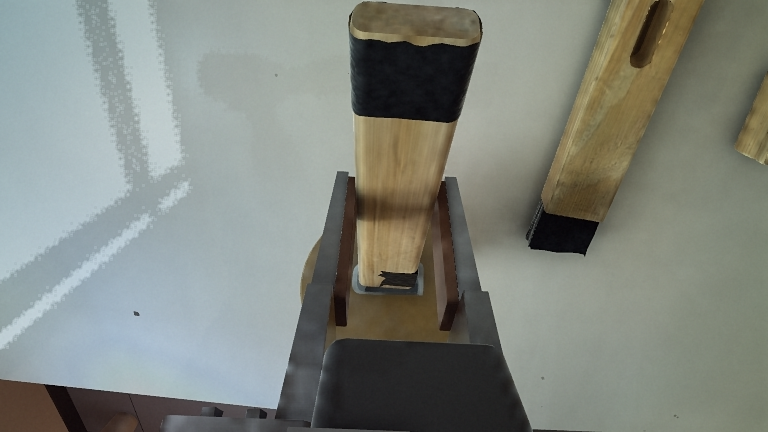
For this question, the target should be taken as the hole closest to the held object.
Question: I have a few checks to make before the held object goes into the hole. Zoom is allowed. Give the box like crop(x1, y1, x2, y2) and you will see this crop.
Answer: crop(280, 120, 480, 320)
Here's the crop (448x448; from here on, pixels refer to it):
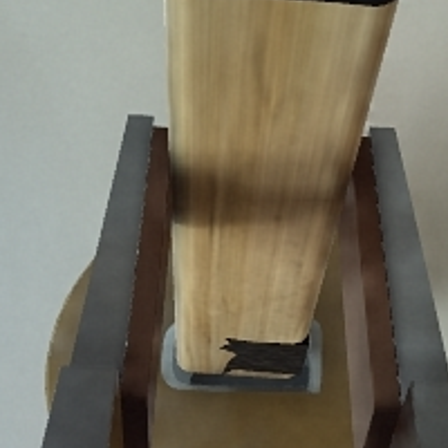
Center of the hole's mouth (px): (241, 354)
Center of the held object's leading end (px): (238, 354)
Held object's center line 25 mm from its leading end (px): (243, 305)
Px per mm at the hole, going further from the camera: 4.3
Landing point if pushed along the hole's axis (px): (239, 360)
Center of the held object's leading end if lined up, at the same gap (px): (239, 348)
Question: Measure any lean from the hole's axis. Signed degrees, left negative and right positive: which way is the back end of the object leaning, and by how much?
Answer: +7°
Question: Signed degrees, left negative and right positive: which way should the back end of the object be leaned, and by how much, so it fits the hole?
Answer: -7°
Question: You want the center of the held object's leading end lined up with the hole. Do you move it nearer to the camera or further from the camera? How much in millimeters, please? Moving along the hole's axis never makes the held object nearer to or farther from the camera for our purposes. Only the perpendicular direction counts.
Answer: 1.4 mm further
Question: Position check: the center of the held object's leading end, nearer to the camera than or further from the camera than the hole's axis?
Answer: Nearer
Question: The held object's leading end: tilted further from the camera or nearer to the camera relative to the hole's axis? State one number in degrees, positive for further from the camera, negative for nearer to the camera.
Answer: 4
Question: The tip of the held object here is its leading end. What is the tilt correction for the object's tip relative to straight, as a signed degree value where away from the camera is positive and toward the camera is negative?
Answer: -4°
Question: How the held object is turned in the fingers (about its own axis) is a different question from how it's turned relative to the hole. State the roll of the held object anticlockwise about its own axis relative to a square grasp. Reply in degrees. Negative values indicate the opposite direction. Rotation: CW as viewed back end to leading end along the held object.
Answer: -1
